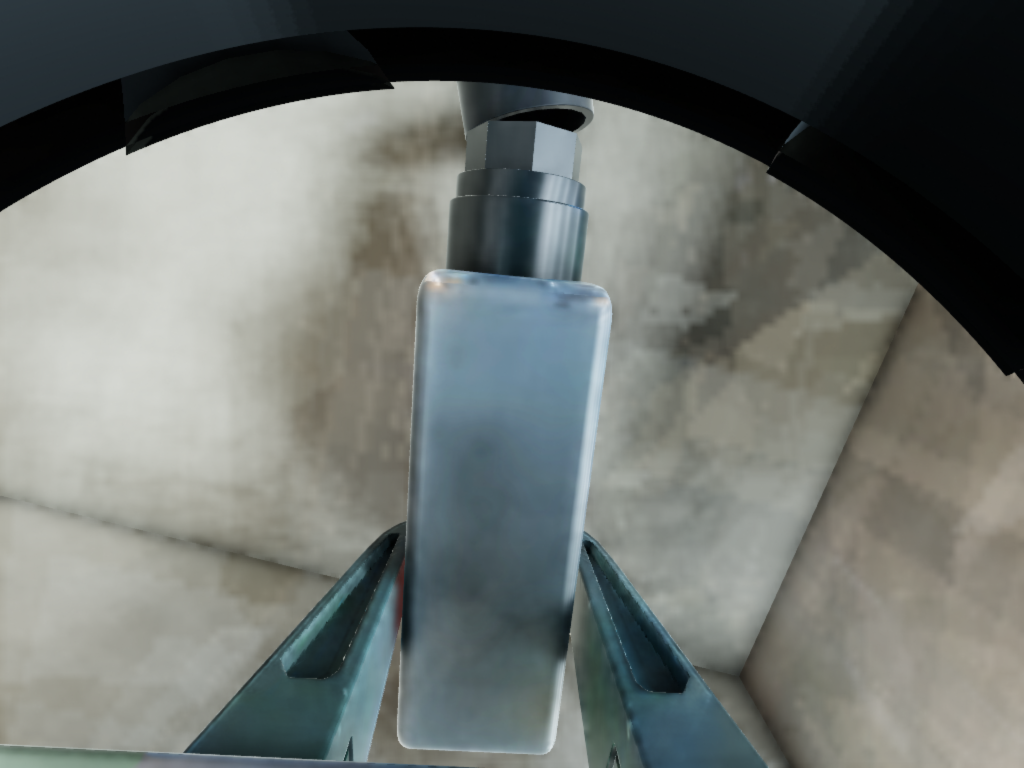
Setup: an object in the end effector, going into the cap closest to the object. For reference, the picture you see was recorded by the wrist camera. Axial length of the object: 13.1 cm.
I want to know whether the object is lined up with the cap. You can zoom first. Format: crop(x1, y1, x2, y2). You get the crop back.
crop(280, 0, 770, 490)
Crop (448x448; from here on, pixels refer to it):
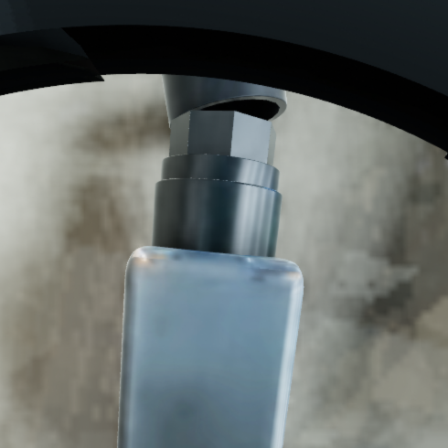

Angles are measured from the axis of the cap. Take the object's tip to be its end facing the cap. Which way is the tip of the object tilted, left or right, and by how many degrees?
Right, 13.8 degrees

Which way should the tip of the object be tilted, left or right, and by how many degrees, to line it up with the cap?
Left, 13.8 degrees

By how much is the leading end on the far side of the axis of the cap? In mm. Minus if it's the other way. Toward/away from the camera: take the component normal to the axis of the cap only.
-11.0

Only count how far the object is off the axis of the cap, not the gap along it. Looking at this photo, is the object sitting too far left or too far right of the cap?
It's sitting too far left.

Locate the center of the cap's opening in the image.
(228, 119)

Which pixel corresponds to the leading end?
(224, 127)

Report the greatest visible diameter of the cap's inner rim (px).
103

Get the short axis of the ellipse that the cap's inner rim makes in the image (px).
31

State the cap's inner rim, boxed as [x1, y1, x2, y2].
[178, 99, 279, 135]

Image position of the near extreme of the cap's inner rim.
(226, 101)

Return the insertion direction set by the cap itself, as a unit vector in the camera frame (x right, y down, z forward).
[-0.15, -0.97, -0.21]

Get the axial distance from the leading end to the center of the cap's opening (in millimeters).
4.7

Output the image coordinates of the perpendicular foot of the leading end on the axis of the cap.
(230, 138)

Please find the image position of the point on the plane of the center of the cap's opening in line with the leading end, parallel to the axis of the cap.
(221, 106)

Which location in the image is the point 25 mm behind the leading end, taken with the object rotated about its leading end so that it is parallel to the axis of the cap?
(239, 235)
